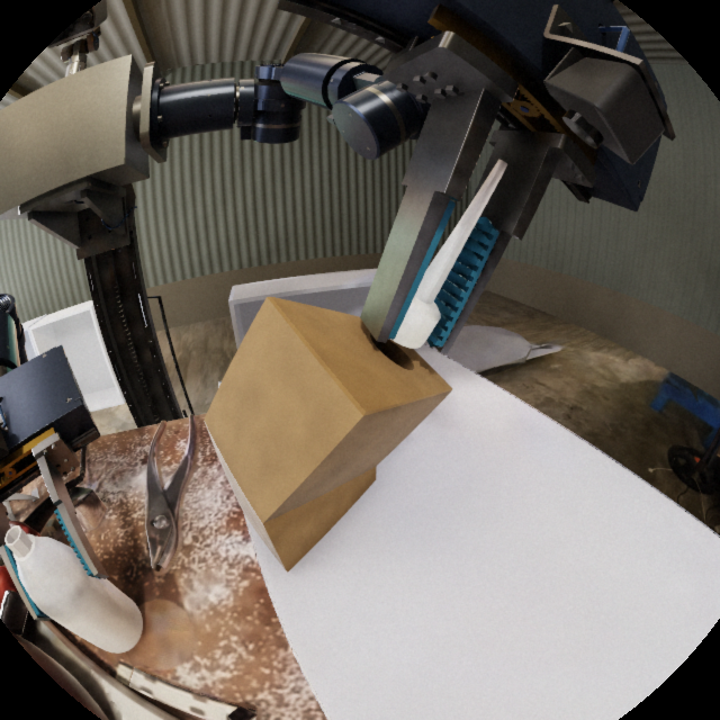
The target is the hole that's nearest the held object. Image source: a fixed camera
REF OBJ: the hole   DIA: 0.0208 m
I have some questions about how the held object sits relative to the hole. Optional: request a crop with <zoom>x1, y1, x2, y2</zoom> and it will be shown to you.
<zoom>300, 160, 570, 430</zoom>
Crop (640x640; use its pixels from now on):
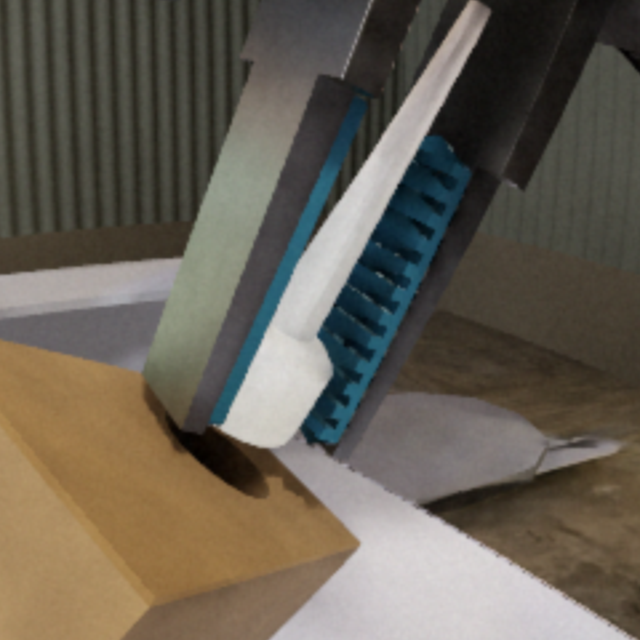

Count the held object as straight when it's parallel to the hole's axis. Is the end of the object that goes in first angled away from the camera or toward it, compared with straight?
away

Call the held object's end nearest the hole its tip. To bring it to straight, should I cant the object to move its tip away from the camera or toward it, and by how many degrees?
Tip toward the camera, 16°

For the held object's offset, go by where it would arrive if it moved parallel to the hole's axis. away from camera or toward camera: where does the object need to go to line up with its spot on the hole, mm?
toward camera, 2.8 mm

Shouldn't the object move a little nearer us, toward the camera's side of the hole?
Yes

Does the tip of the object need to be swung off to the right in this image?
No.

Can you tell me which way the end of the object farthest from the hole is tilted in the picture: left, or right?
Left

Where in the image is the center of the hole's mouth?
x=218, y=453

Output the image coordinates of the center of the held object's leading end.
x=239, y=406

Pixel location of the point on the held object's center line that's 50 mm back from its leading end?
x=408, y=129

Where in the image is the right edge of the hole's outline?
x=270, y=495

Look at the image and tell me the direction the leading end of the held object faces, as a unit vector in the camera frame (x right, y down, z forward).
[-0.40, 0.70, 0.59]

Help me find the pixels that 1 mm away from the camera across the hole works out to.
1.7

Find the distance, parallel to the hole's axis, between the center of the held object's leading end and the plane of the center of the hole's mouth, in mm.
7.3 mm

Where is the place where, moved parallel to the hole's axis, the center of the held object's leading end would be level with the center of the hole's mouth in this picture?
x=211, y=440
